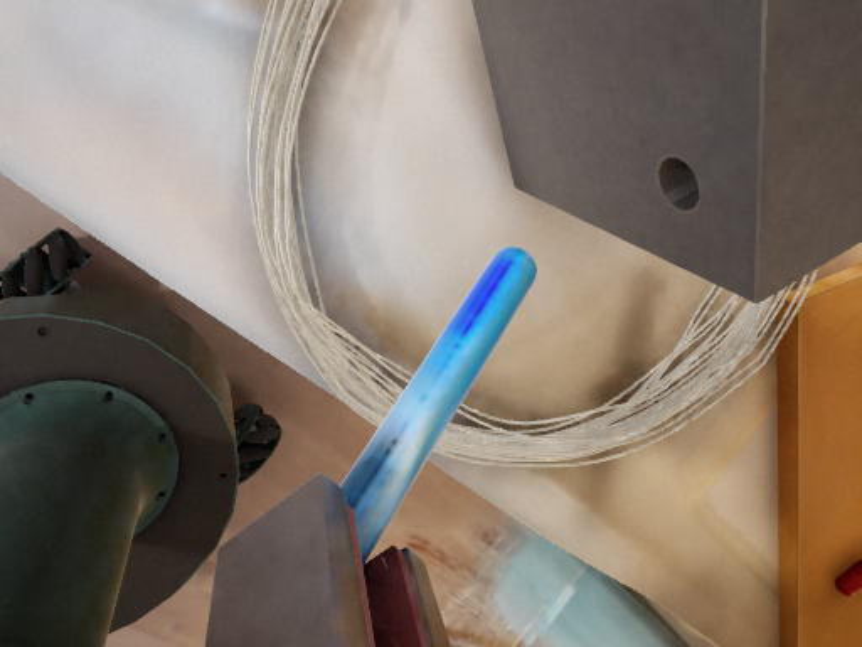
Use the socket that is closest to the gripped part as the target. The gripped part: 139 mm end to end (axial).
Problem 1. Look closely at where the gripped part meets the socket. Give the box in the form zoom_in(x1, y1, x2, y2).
zoom_in(360, 70, 810, 520)
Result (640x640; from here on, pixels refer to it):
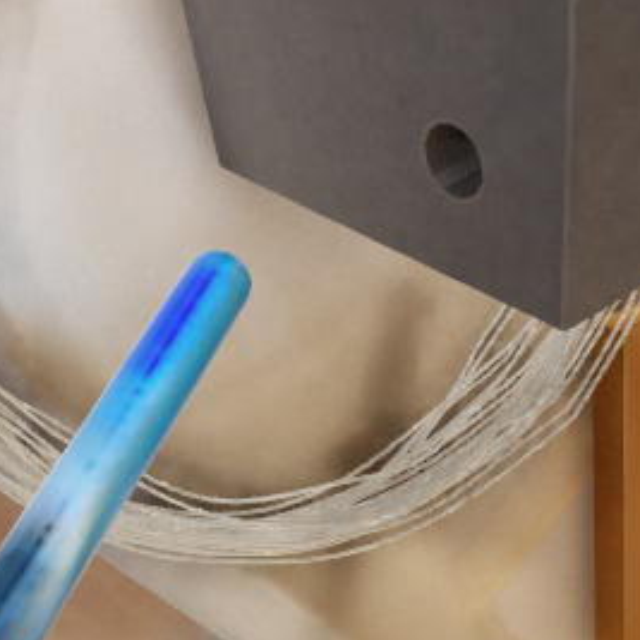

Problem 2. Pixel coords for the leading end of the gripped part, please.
(228, 266)

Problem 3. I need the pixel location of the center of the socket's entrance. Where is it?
(452, 161)

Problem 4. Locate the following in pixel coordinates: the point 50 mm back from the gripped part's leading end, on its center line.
(22, 587)

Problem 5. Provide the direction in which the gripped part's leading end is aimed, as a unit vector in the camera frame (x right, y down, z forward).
[0.50, -0.73, 0.47]

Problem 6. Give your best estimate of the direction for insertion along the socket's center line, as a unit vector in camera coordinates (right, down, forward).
[0.87, -0.46, 0.19]

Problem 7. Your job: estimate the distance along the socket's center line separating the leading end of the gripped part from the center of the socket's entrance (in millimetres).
36.7 mm

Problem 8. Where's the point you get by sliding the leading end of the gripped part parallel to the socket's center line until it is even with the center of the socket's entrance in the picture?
(445, 152)

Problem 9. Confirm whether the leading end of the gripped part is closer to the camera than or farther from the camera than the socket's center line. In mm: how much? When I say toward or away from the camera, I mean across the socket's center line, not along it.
farther, 0.6 mm

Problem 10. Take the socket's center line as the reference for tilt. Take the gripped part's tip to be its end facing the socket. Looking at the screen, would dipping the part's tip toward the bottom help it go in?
Yes

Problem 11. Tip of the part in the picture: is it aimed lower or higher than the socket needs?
higher

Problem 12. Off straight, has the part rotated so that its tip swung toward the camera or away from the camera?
Away from the camera
